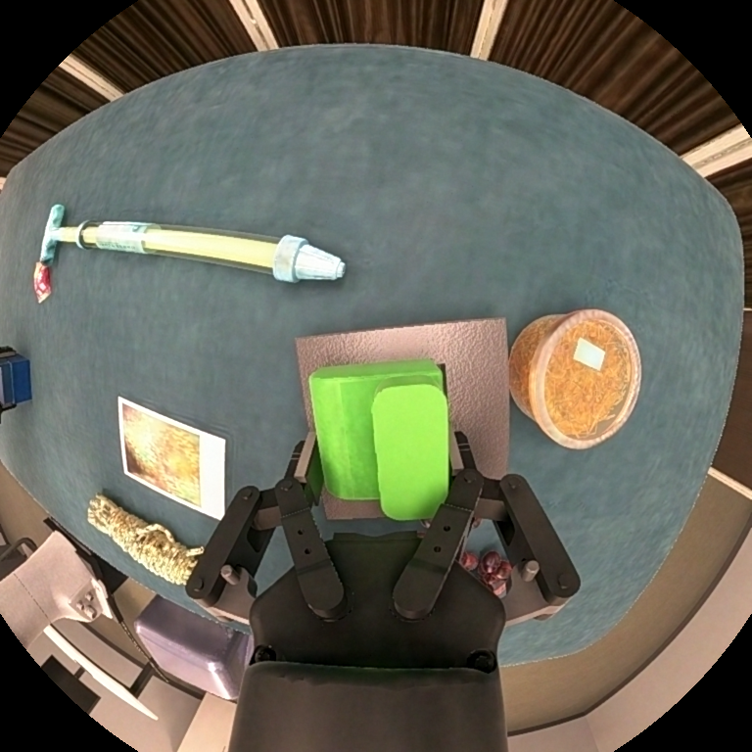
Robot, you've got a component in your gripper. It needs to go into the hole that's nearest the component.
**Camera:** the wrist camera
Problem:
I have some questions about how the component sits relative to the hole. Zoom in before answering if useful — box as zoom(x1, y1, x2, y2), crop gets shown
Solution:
zoom(260, 290, 520, 550)
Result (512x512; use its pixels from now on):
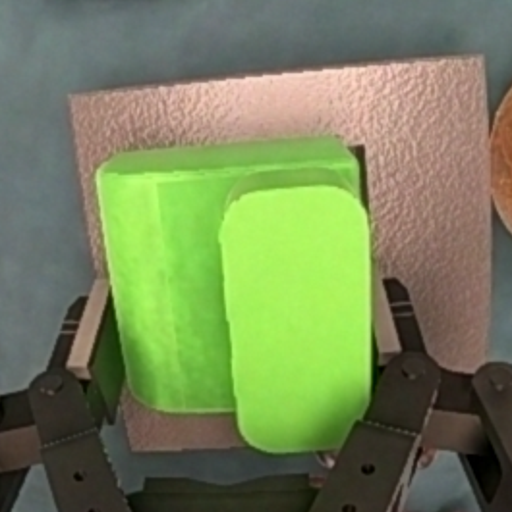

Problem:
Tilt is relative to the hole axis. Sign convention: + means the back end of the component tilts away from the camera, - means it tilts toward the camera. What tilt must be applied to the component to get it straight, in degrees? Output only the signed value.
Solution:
-2

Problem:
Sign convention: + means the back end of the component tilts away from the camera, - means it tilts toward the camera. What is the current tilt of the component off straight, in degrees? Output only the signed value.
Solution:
+2

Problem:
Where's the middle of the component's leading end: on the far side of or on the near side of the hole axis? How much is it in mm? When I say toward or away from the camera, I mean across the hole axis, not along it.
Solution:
Near side, 4.5 mm
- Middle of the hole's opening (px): (264, 261)
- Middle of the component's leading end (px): (236, 249)
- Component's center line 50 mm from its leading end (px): (224, 324)
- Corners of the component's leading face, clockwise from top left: (117, 151), (339, 134), (347, 338), (144, 349)
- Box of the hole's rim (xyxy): [144, 144, 375, 363]
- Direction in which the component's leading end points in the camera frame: [0.06, -0.19, 0.98]
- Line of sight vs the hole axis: 18°
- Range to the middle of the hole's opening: 18.1 cm
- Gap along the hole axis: 5.1 mm
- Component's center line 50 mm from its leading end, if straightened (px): (224, 318)
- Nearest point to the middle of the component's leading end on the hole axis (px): (264, 266)
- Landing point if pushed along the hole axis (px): (237, 244)
